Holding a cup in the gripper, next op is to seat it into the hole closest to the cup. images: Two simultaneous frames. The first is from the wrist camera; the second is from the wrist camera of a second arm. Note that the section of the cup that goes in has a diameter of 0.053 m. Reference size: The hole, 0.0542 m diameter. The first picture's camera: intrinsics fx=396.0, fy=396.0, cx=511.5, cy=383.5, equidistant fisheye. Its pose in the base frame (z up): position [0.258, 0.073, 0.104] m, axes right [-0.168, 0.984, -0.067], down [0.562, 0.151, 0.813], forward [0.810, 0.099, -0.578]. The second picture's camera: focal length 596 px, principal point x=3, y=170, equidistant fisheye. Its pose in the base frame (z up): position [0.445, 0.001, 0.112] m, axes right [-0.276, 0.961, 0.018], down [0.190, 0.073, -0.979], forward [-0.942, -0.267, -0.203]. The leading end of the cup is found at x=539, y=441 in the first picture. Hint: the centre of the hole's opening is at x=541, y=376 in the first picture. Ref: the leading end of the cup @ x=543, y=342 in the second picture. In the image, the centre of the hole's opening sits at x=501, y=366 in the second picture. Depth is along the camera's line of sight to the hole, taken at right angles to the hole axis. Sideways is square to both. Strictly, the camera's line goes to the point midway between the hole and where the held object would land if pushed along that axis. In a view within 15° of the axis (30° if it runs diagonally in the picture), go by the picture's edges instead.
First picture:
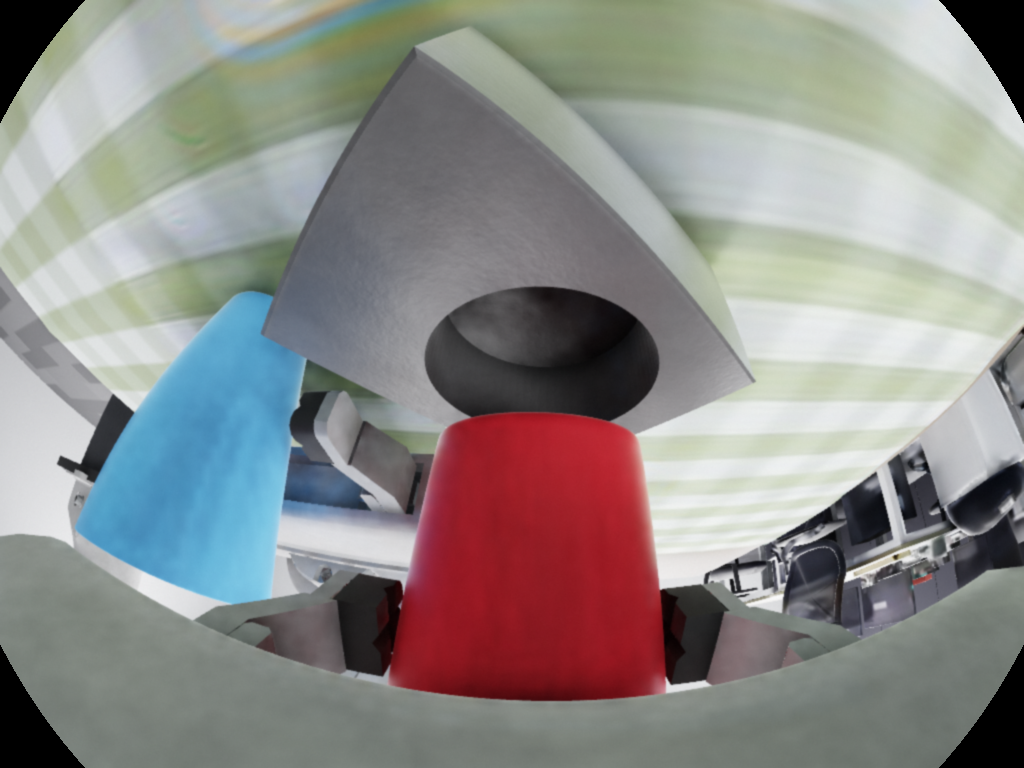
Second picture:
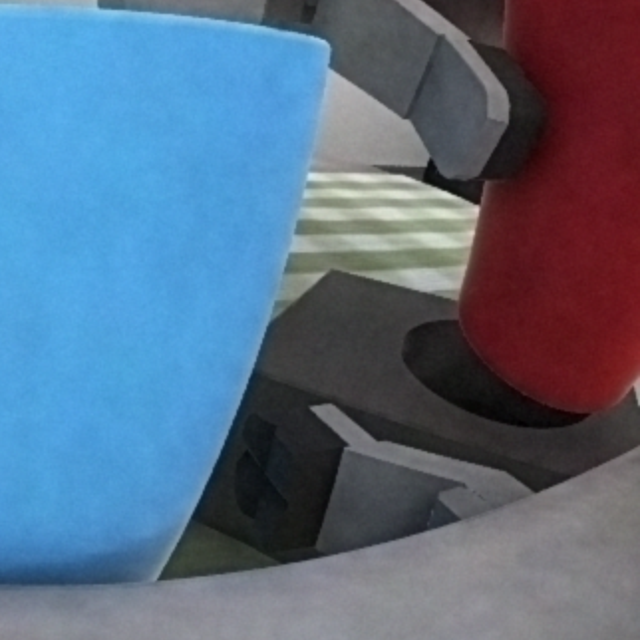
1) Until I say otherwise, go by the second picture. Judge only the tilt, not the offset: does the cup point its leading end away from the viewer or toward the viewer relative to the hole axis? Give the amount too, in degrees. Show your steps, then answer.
If it were straight, the cup would be seen about 70° from end-on
It's seen about 63° from end-on
Its back end leans 70 - 63 = 7° toward the viewer, so its leading end points away from the viewer
So: away, 7°
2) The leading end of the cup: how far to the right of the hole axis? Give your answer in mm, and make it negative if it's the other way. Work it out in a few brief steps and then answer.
Leading end at x=543, y=342, hole at x=501, y=366
Gap along the axis ≈ 11.1 mm
Pushed straight in, it lands at x=528, y=387
Its miss has a component of 31.9 px to the right
Scale that way ≈ 3.86 px/mm
Offset = 31.9 / 3.86 = 8.3 mm
So: +8.3
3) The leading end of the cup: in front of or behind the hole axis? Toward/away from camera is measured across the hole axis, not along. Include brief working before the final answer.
The second picture: leading end at x=543, y=342, hole at x=501, y=366
The first picture: leading end at x=539, y=441, hole at x=541, y=376
Let g be the gap along the axis, d the offset away from the second picture's camera, and s the offset to the right in the second picture
s ≈ 8.3 mm
In the second picture it looks 7.5 mm out along the axis: 0.92 g + 0.39 d - 0.01 s = 7.5
In the first picture it looks 0.0 mm across the axis (right is positive): 0.78 d + 0.63 s = 0.0
Solving: g = 11.1 mm, d = -6.7 mm
So: in front
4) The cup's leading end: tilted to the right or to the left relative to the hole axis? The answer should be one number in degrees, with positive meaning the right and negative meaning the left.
-10
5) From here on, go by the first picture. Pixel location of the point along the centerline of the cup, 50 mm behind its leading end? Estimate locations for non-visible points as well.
x=529, y=652
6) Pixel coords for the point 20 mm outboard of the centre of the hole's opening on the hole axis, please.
x=538, y=456
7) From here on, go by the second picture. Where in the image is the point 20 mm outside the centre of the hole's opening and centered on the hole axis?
x=525, y=286
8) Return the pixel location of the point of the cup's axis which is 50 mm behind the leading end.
x=631, y=120
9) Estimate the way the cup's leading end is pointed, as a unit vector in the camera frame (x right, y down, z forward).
[-0.01, 0.91, 0.41]
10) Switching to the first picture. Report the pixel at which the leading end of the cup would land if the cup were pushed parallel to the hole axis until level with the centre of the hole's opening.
x=540, y=402
